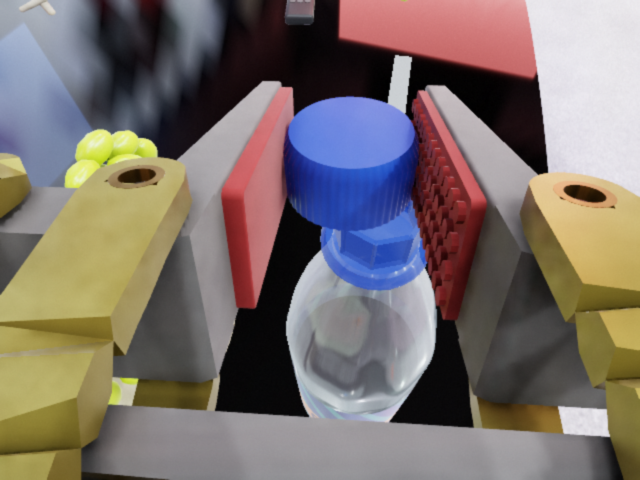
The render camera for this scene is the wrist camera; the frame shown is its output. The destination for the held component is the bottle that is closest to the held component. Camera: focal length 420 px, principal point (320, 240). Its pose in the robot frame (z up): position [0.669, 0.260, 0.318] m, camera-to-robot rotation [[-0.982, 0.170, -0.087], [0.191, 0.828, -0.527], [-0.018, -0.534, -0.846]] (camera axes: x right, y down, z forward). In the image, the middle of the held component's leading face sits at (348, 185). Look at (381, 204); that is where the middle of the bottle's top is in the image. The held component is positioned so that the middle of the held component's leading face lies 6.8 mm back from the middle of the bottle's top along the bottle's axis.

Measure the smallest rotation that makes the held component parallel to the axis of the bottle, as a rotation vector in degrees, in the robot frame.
[-10, 2, 0]

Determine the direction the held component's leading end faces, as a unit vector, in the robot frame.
[0.03, 0.17, -0.99]

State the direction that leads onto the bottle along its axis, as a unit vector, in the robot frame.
[0.00, 0.00, -1.00]

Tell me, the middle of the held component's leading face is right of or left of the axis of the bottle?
Left

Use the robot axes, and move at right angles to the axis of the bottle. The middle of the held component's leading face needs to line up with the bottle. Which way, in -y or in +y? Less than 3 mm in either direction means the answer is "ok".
ok

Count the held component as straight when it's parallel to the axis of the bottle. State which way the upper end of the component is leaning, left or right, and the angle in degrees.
Left, 2 degrees

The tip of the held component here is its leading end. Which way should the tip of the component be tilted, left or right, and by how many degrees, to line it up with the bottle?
Left, 2 degrees

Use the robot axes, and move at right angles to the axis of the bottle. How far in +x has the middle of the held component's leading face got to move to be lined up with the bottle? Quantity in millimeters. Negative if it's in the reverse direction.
-8

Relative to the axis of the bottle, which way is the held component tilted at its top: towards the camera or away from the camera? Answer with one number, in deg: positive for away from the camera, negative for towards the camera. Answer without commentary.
+10

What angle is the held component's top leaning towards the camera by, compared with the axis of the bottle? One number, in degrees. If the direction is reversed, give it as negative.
-10
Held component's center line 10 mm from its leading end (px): (350, 152)
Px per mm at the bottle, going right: 3.9
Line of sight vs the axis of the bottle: 38 degrees
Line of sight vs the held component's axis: 49 degrees
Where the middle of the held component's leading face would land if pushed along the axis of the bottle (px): (347, 202)
